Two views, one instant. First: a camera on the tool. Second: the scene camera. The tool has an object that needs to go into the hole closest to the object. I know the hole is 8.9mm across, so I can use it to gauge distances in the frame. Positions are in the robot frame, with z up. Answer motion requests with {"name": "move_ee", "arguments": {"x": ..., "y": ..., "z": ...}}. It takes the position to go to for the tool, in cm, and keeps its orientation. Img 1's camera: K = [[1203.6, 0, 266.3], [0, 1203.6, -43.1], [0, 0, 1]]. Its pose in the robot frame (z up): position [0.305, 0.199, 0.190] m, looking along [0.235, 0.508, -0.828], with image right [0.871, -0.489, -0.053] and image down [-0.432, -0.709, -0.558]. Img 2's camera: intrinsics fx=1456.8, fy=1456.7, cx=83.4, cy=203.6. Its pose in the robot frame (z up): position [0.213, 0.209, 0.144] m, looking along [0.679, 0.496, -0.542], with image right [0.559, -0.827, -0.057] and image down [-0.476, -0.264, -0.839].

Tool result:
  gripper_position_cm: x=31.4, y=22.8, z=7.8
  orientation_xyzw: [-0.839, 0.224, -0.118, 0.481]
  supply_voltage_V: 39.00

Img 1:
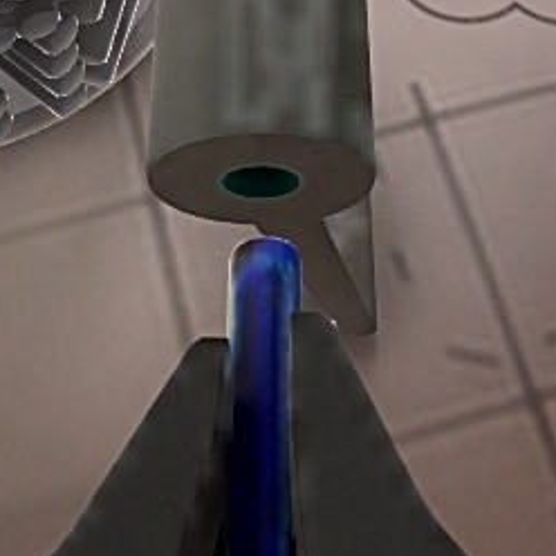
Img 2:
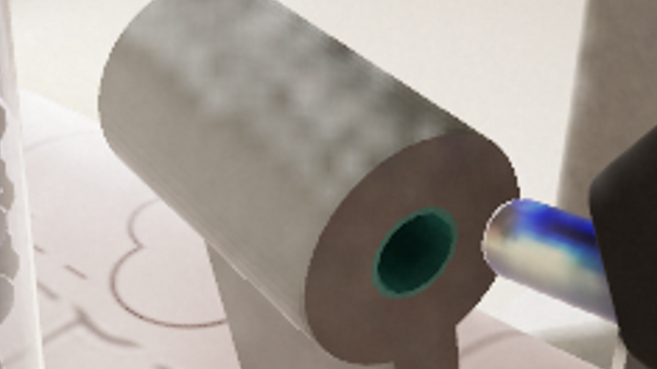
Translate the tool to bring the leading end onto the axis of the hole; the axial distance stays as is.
{"name": "move_ee", "arguments": {"x": 31.3, "y": 22.8, "z": 6.9}}
